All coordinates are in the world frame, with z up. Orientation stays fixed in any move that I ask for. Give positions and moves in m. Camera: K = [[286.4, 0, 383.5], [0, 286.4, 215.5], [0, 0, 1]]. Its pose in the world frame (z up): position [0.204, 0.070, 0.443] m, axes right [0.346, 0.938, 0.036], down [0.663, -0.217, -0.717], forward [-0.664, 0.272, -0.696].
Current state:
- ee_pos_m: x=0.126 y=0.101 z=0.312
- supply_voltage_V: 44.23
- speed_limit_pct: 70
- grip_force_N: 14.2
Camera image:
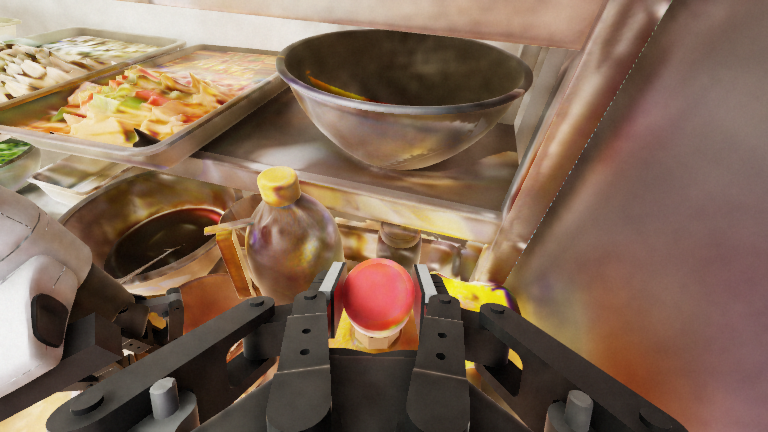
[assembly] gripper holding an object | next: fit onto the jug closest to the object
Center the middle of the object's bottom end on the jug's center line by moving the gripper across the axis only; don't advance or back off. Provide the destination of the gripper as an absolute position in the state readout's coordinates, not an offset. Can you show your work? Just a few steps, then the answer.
Now at x=0.126 y=0.101 z=0.312
Move by x=-0.005 y=0.002 z=0.000
x: 0.126 - 0.005 = 0.121
y: 0.101 + 0.002 = 0.103
z: 0.312 + 0.000 = 0.312
=> x=0.121 y=0.103 z=0.312
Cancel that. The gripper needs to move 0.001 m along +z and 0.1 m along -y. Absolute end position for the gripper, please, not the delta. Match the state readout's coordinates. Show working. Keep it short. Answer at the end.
Now at x=0.126 y=0.101 z=0.312
Move by x=0.000 y=-0.100 z=0.001
x: 0.126 + 0.000 = 0.126
y: 0.101 - 0.100 = 0.001
z: 0.312 + 0.001 = 0.313
=> x=0.126 y=0.001 z=0.313
